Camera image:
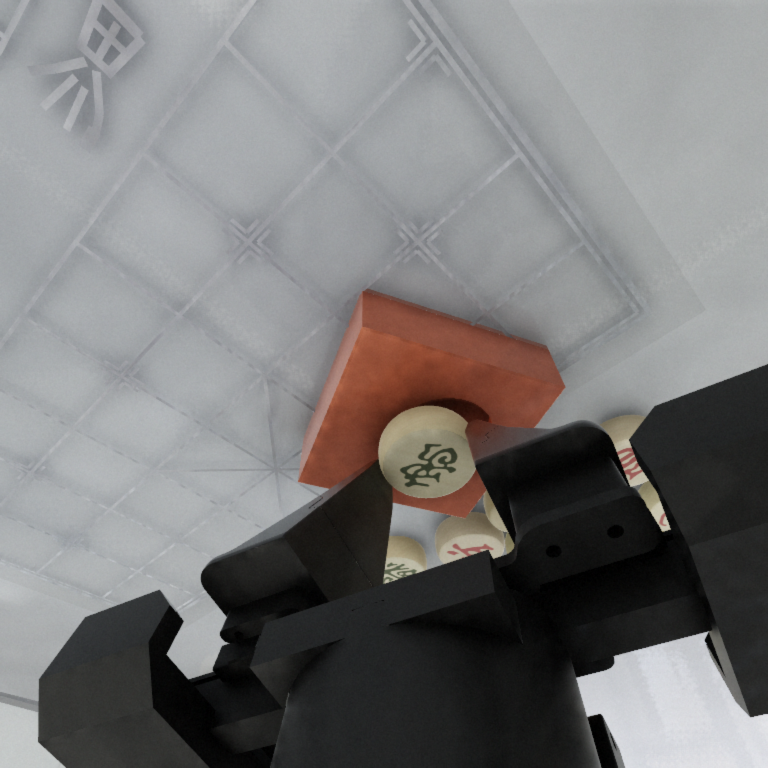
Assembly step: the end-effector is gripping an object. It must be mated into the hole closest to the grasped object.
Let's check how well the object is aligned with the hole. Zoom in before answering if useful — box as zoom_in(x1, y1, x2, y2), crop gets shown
zoom_in(310, 320, 570, 580)
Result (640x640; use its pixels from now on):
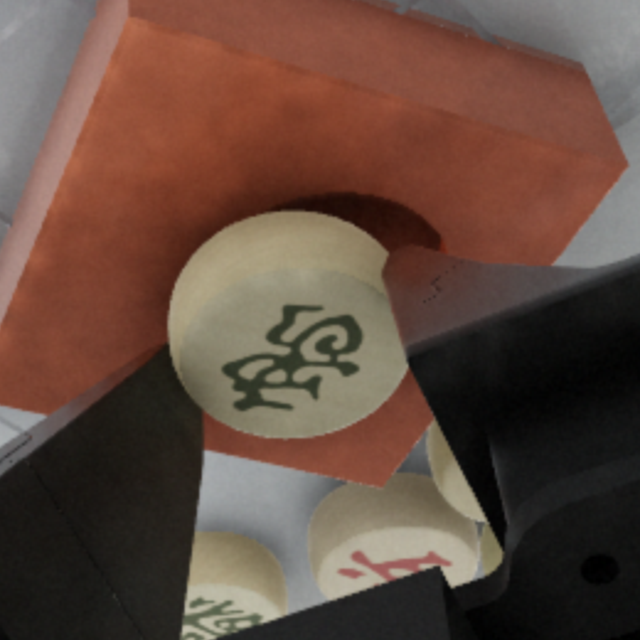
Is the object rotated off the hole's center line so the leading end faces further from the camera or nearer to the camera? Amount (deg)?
further, 5 degrees
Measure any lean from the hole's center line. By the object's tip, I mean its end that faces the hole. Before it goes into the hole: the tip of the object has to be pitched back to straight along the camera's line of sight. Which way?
Toward the lens
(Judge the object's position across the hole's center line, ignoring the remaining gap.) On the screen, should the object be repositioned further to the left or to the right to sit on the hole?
It should be repositioned further to the right.
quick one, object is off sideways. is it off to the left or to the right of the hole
to the left
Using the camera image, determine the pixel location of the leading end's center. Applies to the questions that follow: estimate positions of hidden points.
(286, 298)
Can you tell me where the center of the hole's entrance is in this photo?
(330, 283)
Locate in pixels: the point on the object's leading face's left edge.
(174, 313)
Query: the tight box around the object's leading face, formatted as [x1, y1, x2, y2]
[173, 207, 400, 381]
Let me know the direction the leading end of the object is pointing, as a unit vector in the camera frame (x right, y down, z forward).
[-0.02, -0.56, 0.83]
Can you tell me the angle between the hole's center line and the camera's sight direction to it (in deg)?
46 degrees
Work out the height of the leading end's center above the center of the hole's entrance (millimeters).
2 mm
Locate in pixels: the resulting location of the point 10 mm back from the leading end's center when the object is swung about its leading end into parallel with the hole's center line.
(292, 346)
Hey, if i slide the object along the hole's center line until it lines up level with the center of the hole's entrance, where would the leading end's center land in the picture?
(285, 289)
